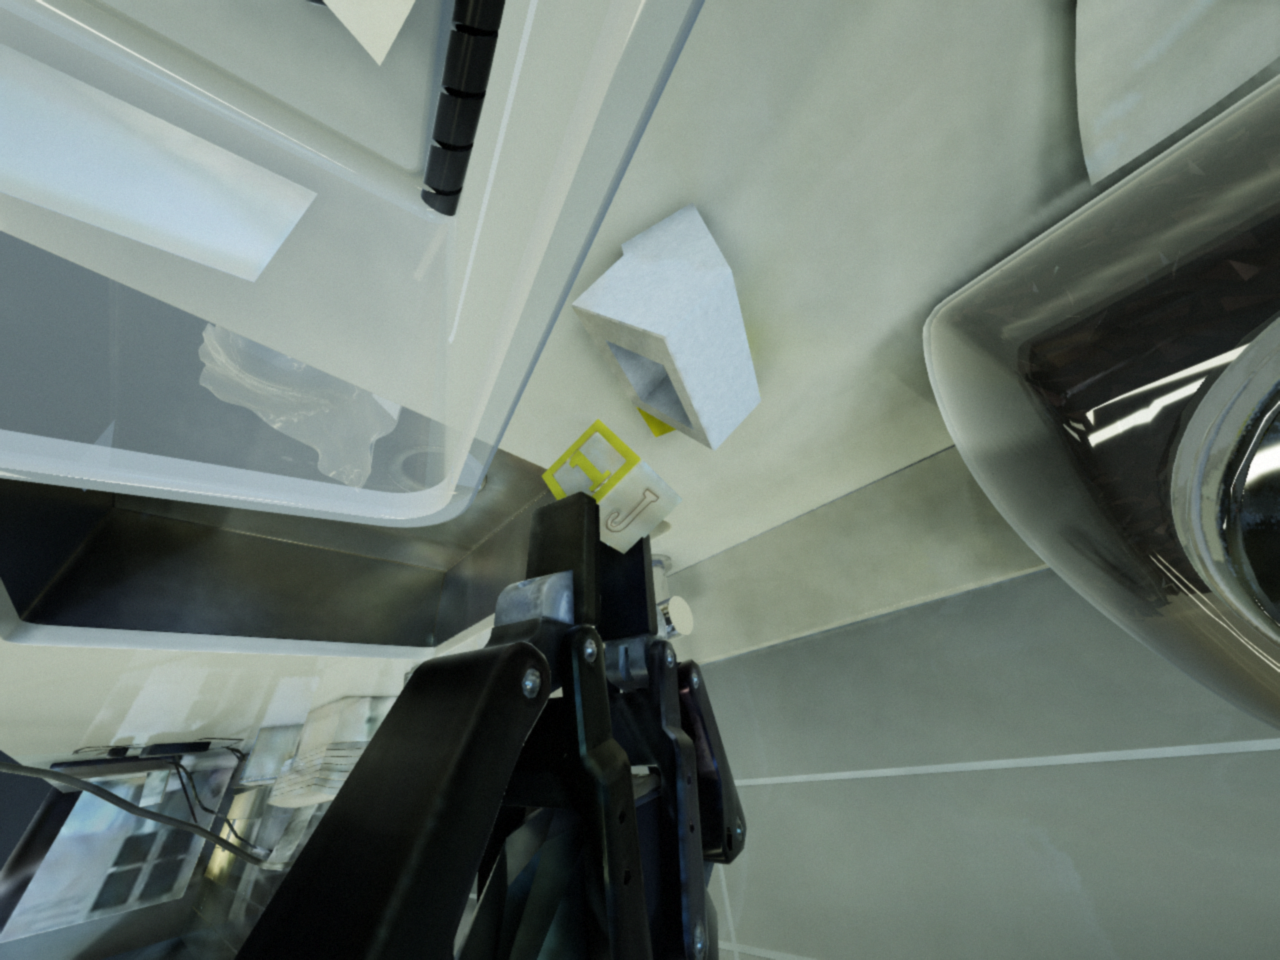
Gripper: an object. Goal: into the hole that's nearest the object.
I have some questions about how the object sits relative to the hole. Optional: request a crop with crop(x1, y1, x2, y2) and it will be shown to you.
crop(560, 310, 820, 570)
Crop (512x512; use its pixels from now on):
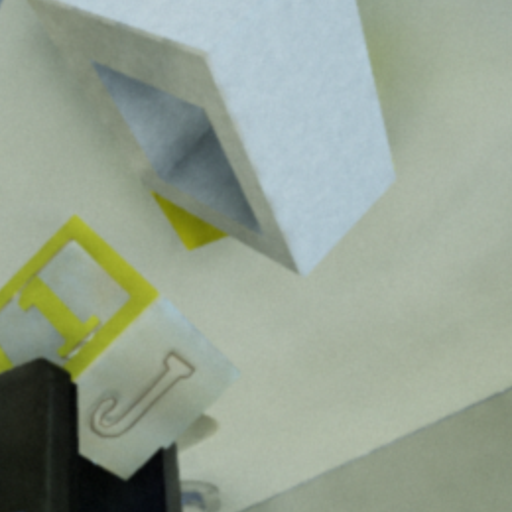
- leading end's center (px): (159, 294)
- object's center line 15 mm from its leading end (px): (102, 354)
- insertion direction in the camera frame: [0.68, -0.72, 0.12]
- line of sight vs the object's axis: 89°
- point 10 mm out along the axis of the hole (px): (143, 184)
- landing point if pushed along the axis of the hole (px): (253, 196)
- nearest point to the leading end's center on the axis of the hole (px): (89, 239)
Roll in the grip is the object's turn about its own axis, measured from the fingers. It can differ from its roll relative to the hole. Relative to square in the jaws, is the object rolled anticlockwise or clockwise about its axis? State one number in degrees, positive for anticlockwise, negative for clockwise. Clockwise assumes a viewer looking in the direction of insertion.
+3
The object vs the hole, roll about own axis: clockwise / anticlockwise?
anticlockwise
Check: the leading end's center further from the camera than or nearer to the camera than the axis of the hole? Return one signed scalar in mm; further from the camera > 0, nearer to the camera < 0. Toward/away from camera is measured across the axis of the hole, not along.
-12.1
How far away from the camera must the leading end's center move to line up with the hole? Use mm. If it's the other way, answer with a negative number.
+12.1
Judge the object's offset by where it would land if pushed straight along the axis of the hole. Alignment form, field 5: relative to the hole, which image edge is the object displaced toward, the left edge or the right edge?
Right edge
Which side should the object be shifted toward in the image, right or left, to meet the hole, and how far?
Left, 16.6 mm
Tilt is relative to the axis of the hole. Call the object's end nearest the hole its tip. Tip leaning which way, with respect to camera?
Toward the camera.
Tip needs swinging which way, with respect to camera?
Away from the camera.
